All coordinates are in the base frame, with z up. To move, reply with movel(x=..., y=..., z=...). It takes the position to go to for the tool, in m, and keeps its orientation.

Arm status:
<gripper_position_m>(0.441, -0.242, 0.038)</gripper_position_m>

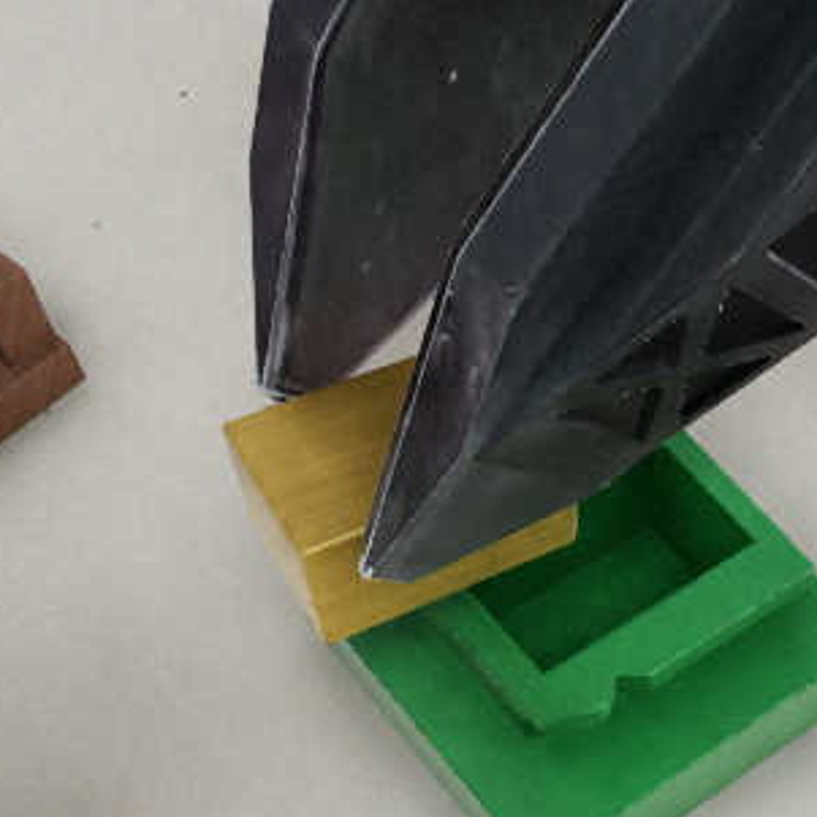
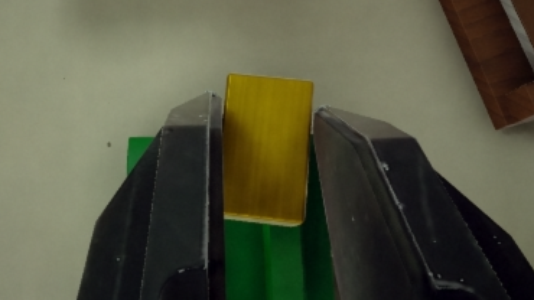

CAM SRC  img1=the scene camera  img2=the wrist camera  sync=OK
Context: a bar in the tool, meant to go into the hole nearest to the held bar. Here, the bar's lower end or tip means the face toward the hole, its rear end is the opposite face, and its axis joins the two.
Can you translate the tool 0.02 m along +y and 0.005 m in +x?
movel(x=0.446, y=-0.222, z=0.038)
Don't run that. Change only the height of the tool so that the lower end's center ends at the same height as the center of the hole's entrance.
movel(x=0.441, y=-0.242, z=0.030)
